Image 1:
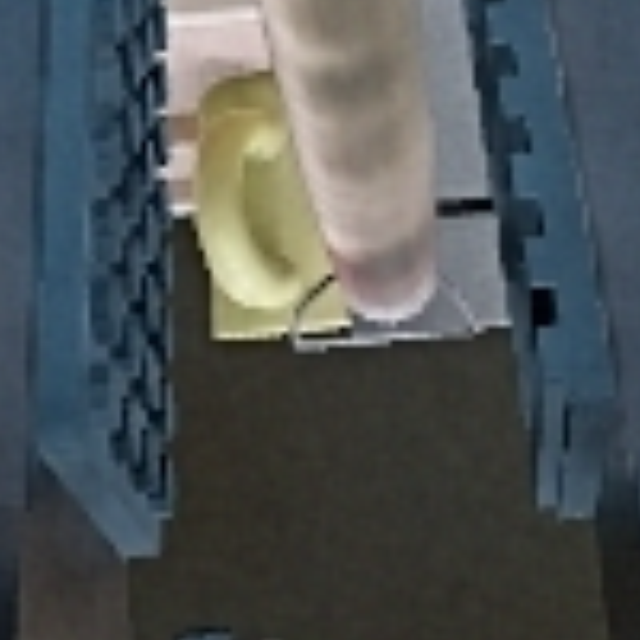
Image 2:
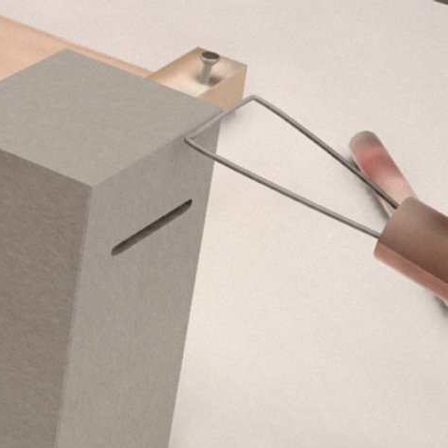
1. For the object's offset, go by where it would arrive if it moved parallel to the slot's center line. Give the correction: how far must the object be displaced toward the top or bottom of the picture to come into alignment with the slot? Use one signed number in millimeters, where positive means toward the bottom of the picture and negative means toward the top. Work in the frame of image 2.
+31 mm
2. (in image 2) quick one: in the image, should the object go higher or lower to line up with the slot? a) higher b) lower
b
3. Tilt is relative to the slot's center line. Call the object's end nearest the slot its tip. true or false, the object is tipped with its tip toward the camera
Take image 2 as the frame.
true
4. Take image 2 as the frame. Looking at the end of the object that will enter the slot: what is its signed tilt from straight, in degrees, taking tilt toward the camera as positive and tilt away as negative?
8°
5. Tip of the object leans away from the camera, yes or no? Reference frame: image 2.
No
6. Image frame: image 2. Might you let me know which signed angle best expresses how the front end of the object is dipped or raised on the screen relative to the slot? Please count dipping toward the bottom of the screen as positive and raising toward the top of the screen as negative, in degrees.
-9°
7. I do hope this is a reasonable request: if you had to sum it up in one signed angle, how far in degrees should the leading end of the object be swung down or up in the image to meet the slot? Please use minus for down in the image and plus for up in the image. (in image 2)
-9°
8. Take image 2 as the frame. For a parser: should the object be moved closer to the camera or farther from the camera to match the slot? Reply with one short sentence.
It should be moved closer to the camera.
